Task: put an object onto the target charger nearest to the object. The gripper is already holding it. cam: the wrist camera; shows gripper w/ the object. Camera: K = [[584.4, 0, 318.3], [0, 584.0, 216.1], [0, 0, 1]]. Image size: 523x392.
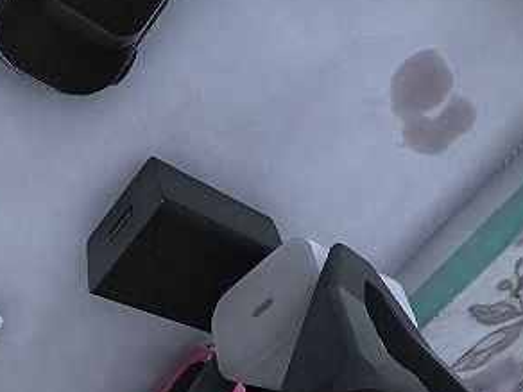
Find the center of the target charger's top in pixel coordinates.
(195, 278)
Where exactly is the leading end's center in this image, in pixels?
(303, 287)
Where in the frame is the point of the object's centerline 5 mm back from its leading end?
(307, 300)
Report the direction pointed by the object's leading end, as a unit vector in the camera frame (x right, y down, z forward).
[-0.26, -0.72, 0.64]
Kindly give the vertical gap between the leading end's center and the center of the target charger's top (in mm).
17.0 mm
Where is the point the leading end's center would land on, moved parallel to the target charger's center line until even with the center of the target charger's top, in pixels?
(287, 253)
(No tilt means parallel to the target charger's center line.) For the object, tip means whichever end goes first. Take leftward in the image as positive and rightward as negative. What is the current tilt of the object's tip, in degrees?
-6°
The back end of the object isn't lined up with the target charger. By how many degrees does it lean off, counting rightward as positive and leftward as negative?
-6°
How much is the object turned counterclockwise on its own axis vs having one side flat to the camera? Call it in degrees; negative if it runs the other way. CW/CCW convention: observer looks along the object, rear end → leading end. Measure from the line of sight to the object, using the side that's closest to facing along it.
+35
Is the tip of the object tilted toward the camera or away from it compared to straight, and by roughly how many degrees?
Toward the camera, 10°
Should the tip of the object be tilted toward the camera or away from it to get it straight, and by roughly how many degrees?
Away from the camera, 10°
